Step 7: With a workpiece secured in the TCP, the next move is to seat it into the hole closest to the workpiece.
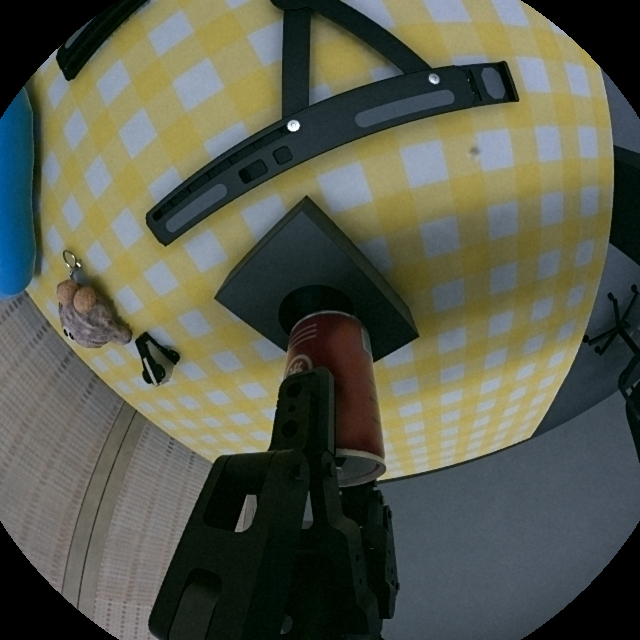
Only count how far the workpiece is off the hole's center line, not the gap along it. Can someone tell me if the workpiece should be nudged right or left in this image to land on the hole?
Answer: It should be nudged left.
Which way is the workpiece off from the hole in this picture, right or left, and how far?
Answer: Right, 8.4 mm
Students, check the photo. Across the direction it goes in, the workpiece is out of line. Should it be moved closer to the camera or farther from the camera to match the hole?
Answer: Closer
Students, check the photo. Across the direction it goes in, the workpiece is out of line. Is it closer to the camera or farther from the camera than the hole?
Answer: Farther
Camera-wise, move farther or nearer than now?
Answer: Nearer
